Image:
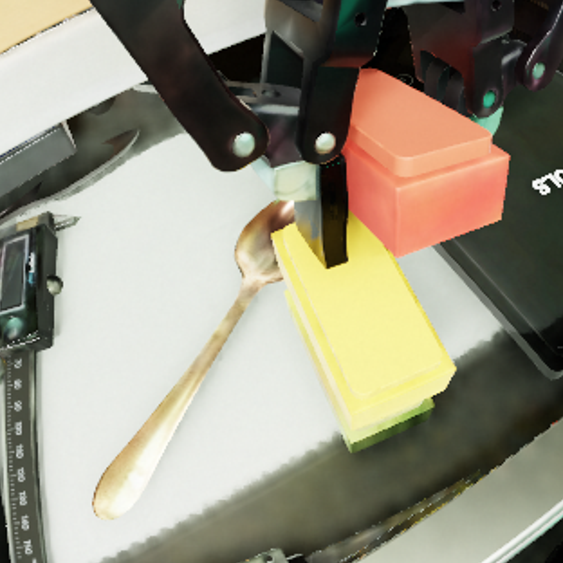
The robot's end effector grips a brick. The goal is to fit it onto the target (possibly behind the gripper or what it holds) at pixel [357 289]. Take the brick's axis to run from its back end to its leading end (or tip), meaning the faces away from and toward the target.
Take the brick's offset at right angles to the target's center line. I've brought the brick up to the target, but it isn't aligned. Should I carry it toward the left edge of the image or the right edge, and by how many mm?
The left edge, 5.9 mm
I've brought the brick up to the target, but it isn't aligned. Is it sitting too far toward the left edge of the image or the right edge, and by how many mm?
The right edge, 5.9 mm
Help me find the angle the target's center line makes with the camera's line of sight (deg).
29
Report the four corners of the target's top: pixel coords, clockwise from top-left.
(277, 227), (359, 198), (449, 359), (355, 399)
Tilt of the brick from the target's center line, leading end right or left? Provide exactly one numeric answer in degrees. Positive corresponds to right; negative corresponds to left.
4
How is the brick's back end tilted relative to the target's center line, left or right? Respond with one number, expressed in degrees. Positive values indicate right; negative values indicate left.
-4
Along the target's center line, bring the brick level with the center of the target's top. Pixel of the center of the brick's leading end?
(382, 216)
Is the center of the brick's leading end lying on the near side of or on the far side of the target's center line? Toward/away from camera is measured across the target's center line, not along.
far side
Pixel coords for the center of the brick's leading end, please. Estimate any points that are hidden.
(385, 181)
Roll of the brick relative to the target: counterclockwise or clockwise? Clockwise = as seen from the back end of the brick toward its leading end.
counterclockwise
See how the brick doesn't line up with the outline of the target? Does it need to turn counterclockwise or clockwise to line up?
clockwise
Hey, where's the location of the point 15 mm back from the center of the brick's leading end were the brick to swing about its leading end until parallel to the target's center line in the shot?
(388, 144)
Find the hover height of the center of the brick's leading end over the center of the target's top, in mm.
16.8
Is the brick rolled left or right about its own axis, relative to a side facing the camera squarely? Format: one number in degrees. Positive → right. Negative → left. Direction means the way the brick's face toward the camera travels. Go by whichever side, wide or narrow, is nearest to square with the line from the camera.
31
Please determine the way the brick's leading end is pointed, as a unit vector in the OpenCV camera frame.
[0.05, 0.75, 0.66]
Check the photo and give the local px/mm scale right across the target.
3.5
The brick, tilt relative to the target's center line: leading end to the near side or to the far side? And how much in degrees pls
19° to the near side
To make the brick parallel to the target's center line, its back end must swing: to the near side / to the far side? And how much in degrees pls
19° to the near side
